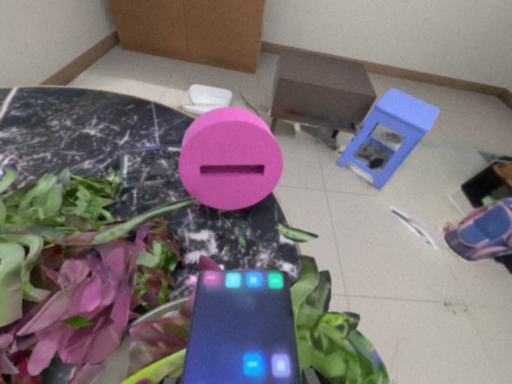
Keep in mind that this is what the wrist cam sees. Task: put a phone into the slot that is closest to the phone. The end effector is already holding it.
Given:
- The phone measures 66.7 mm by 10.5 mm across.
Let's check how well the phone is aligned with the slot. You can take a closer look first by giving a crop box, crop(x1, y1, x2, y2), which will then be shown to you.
crop(110, 84, 410, 384)
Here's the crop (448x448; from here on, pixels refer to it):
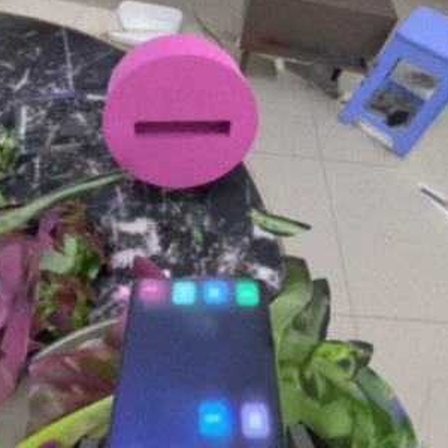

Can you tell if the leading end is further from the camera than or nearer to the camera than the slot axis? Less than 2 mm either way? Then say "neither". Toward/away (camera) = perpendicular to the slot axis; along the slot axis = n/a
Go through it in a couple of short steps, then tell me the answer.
Leading end at (200, 281), slot at (183, 130)
Gap along the axis ≈ 117.9 mm
Pushed straight in, it lands at (179, 148)
Its miss has a component of 17.8 px further from the camera
Scale that way ≈ 1.09 px/mm
Offset = 17.8 / 1.09 = 16.3 mm
So: further

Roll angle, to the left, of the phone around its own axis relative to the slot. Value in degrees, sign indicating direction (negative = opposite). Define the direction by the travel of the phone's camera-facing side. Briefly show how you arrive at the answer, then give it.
Across its leading end, its midline runs from (135, 280) to (263, 281)
Matched to the slot, that would run from (135, 279) to (262, 283)
So it's rolled about 3° to the left
So: +3

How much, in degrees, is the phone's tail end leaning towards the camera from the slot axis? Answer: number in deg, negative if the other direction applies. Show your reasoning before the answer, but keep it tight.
If it were straight, the phone would be seen about 57° from end-on
It's seen about 66° from end-on
Its tail end leans 66 - 57 = 9° further from the camera, so its leading end points nearer to the camera
So: -9

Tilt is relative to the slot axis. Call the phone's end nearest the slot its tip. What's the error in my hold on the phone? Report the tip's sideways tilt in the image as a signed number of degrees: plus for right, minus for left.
10°

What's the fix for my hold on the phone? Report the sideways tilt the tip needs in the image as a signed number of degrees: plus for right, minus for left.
-10°
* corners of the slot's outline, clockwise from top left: (133, 121), (231, 120), (229, 137), (135, 139)
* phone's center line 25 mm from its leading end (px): (199, 333)
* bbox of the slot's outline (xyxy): [133, 120, 231, 139]
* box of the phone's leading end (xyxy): [134, 275, 264, 286]
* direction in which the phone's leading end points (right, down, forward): [-0.02, -0.72, 0.69]
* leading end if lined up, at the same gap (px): (207, 259)
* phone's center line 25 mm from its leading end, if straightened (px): (207, 329)
